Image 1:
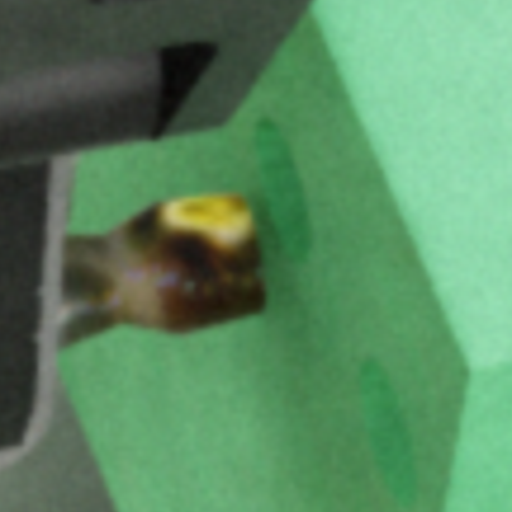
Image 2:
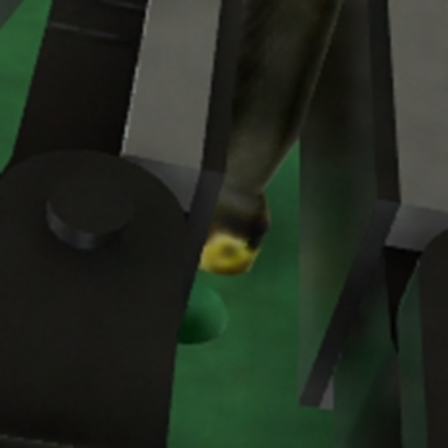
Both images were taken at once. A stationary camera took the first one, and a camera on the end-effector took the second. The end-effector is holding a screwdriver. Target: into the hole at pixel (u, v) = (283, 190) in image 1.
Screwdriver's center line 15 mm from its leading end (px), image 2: [241, 140]
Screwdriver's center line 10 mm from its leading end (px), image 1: [119, 277]
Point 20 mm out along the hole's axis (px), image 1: [1, 253]
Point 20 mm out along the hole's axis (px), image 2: [214, 145]
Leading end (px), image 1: [259, 250]
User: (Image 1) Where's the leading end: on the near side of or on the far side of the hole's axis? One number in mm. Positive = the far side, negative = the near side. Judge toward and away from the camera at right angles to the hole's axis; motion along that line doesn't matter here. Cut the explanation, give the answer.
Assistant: 7.2
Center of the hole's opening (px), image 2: [171, 305]
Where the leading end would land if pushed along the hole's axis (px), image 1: [265, 249]
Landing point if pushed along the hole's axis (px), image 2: [208, 255]
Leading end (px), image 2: [209, 251]
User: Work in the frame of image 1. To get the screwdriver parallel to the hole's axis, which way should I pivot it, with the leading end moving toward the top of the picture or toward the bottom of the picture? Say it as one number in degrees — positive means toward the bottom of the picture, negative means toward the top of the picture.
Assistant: -1.5
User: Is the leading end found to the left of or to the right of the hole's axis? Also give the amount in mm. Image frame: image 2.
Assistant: 2.1 mm right
